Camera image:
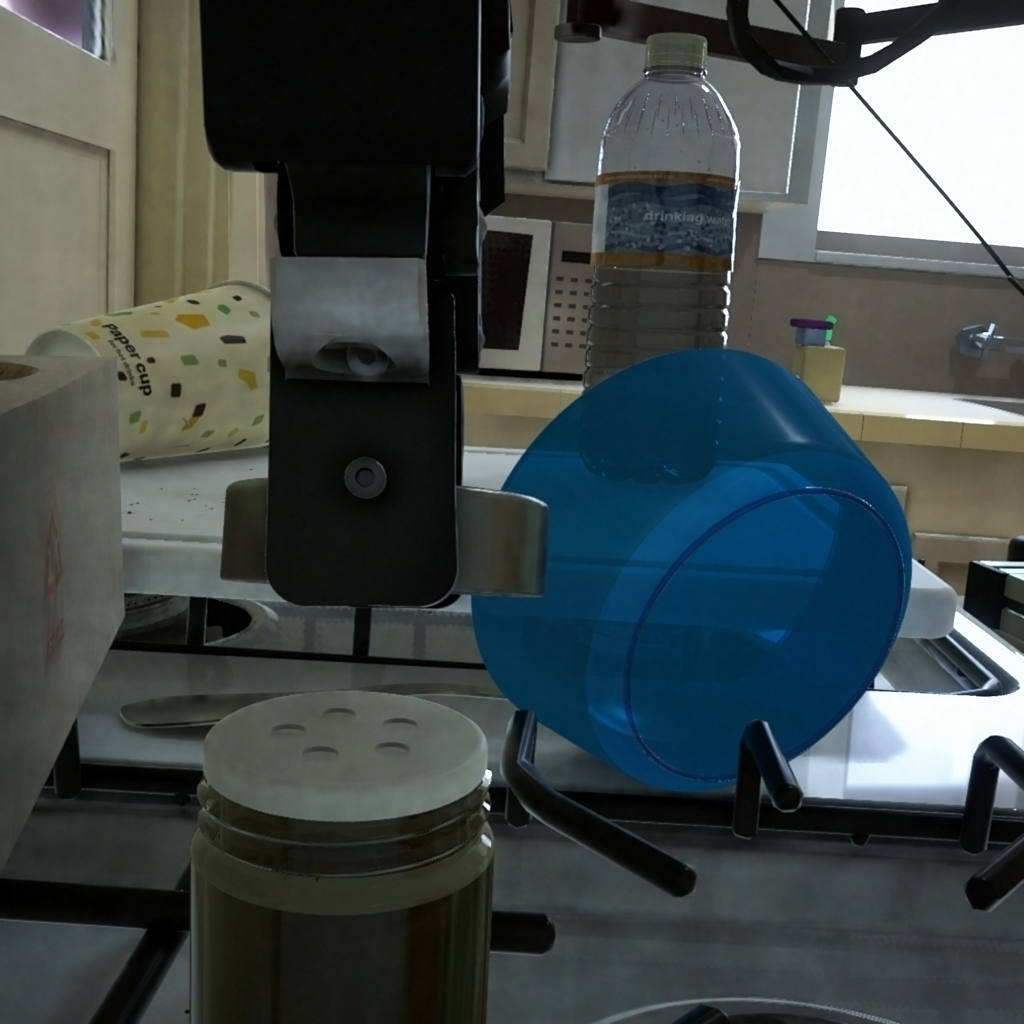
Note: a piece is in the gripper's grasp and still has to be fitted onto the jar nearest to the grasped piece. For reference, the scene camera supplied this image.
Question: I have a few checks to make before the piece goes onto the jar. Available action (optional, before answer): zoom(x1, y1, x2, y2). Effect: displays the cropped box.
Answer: zoom(110, 420, 650, 960)
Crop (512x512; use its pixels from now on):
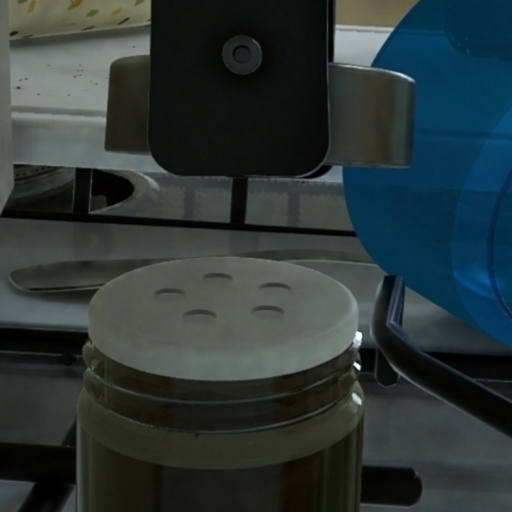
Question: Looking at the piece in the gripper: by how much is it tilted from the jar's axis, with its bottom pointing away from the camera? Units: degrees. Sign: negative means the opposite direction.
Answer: -15
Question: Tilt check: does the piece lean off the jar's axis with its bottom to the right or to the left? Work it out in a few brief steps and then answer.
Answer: Bottom at (260, 160)
10 mm back along its center line: (264, 92)
If it were straight, that would be at (262, 93)
The difference has a component of 2.1 px to the right
At about 6.89 px/mm, that's 2.1 / 6.89 = 0.3 mm
Its top leans asin(0.3 / 10) = 2° that way, so its bottom points to the left
So: Left
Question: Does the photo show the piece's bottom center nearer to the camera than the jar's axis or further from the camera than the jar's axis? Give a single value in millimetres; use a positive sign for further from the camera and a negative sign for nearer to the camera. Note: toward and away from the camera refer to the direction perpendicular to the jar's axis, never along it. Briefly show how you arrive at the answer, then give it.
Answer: Bottom at (260, 160), jar at (225, 297)
Gap along the axis ≈ 20.5 mm
Pushed straight on, it lands at (255, 293)
Its miss has a component of 3.6 px further from the camera
Scale that way ≈ 2.4 px/mm
Offset = 3.6 / 2.4 = 1.5 mm
So: +1.5
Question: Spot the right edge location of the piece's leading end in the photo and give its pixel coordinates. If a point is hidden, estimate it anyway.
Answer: (411, 168)
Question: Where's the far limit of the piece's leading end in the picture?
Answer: (257, 161)
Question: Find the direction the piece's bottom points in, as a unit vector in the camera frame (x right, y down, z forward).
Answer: [-0.05, 1.00, -0.08]
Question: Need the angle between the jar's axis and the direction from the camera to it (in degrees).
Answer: 69 degrees
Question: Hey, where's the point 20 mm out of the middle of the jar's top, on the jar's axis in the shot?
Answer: (229, 165)
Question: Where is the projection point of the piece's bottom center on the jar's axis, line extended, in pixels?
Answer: (229, 162)
